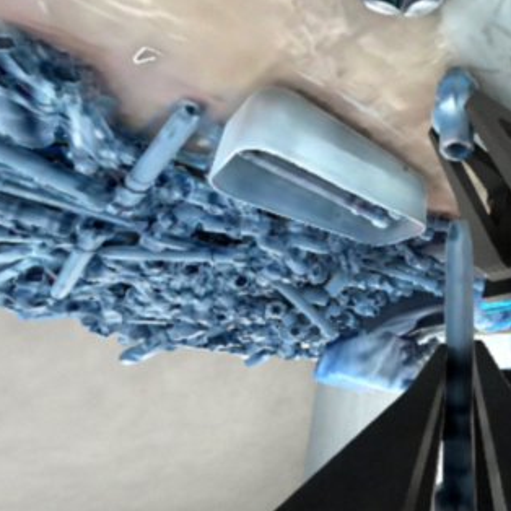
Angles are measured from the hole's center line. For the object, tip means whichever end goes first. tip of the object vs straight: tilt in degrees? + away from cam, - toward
-8°
